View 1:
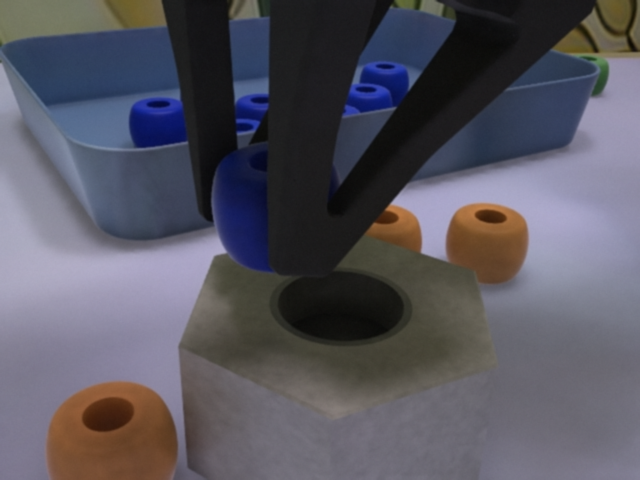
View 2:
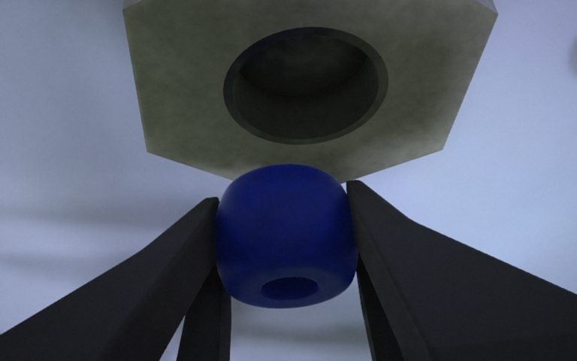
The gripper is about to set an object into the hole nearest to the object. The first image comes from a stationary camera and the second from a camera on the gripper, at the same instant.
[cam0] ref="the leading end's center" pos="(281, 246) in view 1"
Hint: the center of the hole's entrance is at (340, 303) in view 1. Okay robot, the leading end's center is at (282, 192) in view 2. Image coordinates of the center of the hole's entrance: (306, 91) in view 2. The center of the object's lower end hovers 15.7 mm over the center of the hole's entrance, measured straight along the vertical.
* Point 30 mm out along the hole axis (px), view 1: (346, 187)
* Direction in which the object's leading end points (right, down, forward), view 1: [0.04, 0.86, 0.51]
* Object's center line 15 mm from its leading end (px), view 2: (287, 259)
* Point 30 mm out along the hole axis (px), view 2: (320, 214)
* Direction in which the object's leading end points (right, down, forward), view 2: [-0.07, -0.85, 0.52]
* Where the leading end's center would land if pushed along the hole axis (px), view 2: (278, 134)
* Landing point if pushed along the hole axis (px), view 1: (281, 305)

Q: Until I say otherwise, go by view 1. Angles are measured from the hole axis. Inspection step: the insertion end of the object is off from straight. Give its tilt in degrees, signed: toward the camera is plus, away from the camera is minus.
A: -3°

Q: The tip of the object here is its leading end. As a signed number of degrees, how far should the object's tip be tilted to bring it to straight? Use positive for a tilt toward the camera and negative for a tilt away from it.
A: +3°

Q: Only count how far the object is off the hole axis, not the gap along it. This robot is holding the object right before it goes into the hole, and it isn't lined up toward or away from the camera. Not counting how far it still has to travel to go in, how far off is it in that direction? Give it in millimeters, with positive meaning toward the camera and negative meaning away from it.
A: +1 mm

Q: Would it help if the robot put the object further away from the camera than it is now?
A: Yes

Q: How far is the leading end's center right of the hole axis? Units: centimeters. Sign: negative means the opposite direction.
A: -1.4

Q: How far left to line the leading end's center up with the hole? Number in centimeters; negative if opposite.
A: -1.4

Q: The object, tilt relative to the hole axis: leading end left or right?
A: Right

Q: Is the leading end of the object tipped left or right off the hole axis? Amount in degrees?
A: 4 degrees right
